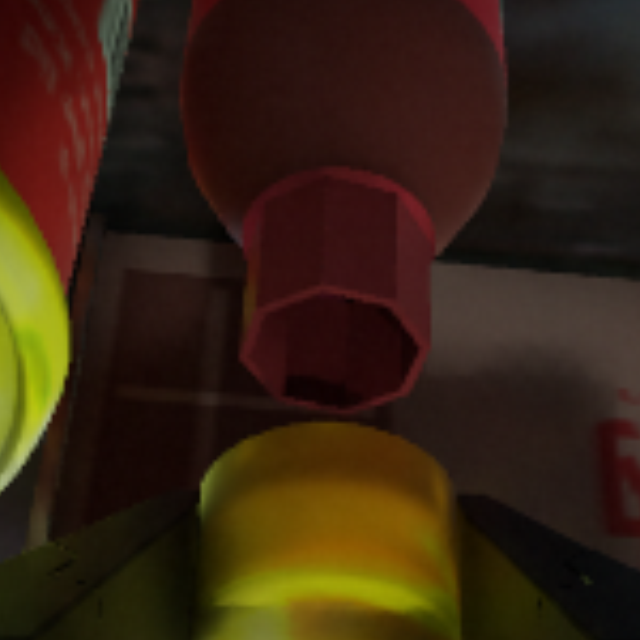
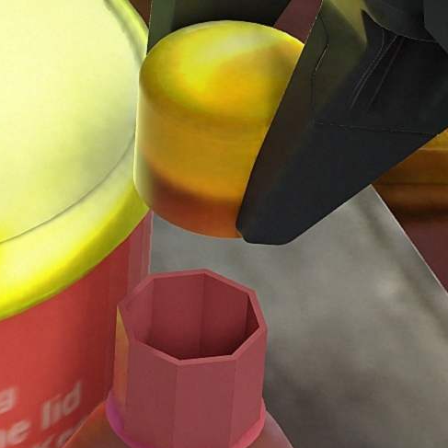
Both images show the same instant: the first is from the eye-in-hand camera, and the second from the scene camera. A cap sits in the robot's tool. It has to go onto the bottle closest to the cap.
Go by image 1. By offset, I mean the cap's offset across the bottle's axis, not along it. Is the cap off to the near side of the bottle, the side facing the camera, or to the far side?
near
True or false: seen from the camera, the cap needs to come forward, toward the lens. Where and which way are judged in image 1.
False
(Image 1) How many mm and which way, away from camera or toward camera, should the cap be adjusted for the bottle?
5.0 mm away from the camera.
